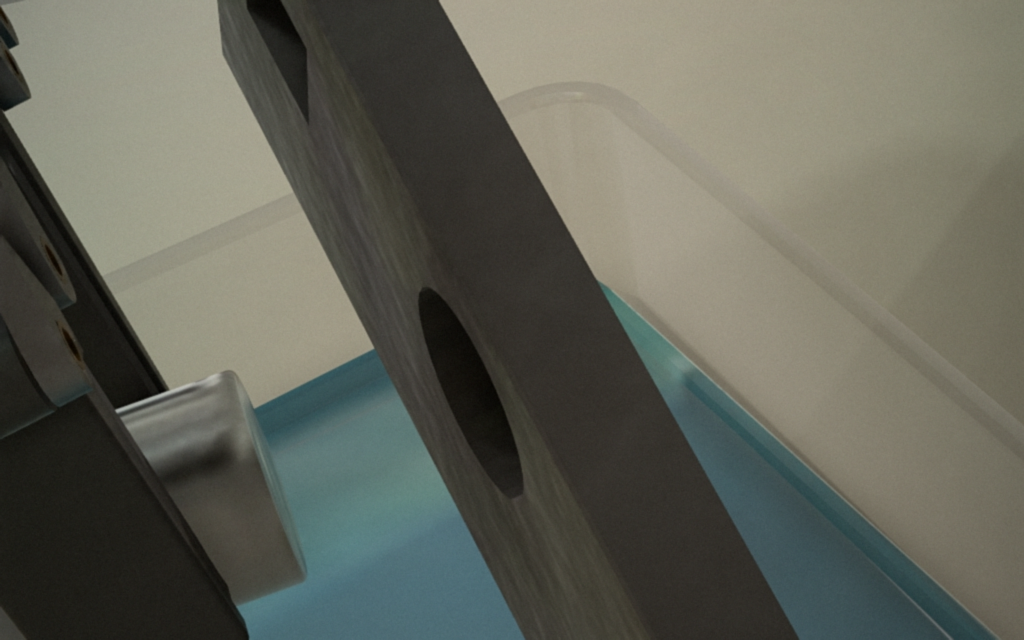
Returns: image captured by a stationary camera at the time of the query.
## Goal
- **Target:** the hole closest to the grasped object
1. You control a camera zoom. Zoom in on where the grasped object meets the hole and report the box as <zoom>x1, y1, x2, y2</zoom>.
<zoom>150, 170, 620, 640</zoom>
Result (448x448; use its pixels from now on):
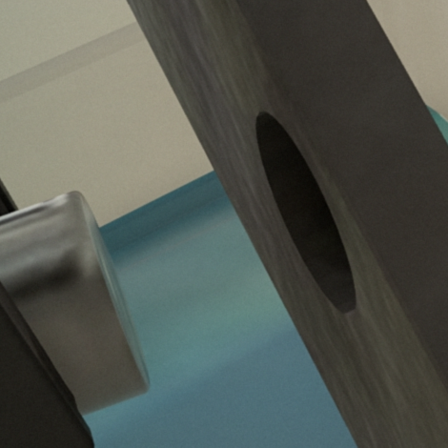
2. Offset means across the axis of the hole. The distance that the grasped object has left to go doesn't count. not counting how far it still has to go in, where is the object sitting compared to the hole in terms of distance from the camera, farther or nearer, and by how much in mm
farther, 2.1 mm
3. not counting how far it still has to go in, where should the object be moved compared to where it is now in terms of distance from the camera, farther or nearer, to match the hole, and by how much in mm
nearer, 2.1 mm
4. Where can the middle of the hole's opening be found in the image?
(304, 213)
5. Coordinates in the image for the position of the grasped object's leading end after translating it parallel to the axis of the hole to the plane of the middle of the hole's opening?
(299, 208)
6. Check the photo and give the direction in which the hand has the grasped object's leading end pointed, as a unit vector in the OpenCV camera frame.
[0.94, -0.33, 0.06]
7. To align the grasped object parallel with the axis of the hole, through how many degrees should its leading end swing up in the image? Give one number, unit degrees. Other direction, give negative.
4.4
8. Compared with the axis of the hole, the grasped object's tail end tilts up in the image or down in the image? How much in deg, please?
4.4° up
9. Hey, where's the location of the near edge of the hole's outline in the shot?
(327, 203)
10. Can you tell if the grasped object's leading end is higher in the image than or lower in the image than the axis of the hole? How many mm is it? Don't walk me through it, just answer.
1.0 mm higher
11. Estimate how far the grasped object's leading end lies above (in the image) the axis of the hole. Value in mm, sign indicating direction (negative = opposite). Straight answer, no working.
1.0
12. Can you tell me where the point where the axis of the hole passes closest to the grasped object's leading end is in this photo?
(120, 295)
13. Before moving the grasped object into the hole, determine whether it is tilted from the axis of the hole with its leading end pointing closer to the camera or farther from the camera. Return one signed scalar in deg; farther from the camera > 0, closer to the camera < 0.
-10.3
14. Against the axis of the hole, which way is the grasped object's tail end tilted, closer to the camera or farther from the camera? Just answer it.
farther
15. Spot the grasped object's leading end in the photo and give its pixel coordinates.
(116, 289)
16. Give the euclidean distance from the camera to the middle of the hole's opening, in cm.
30.2 cm
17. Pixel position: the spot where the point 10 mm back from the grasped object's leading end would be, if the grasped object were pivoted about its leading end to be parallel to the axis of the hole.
(52, 318)
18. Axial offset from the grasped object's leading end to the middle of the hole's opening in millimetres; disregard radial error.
29.6 mm
